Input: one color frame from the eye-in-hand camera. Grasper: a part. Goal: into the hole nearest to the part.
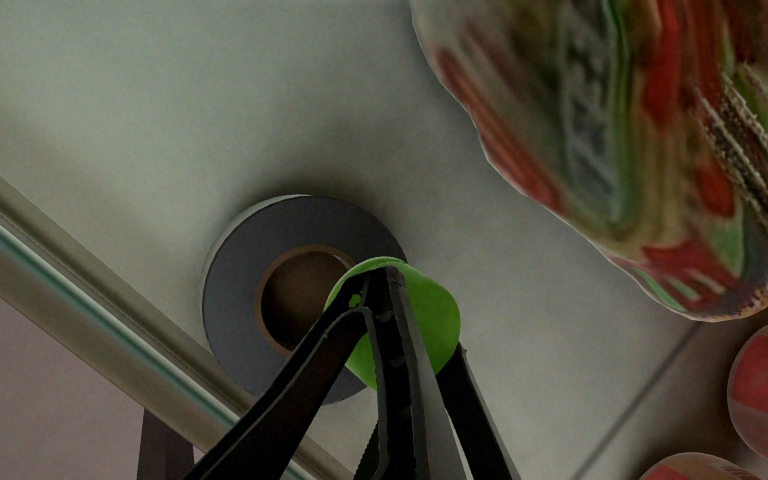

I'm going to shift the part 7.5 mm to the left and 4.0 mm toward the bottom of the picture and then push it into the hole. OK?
Not yet. Tilt the part's back end 14° to the left and 14° toward the top of the picture, pivoting on its leading end. Then make that move, and slide it straight in.
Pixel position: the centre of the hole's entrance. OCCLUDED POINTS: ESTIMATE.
[313, 303]
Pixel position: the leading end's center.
[372, 310]
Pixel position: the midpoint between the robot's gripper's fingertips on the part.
[405, 313]
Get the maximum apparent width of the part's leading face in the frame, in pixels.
116 px
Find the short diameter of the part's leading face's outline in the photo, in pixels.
88 px
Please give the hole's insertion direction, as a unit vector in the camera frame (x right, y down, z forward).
[-0.32, -0.08, 0.94]
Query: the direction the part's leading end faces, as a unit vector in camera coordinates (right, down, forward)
[-0.53, -0.31, 0.79]
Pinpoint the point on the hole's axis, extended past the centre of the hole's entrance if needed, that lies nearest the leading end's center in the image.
[344, 328]
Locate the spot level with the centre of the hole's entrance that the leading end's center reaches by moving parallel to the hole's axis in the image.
[337, 289]
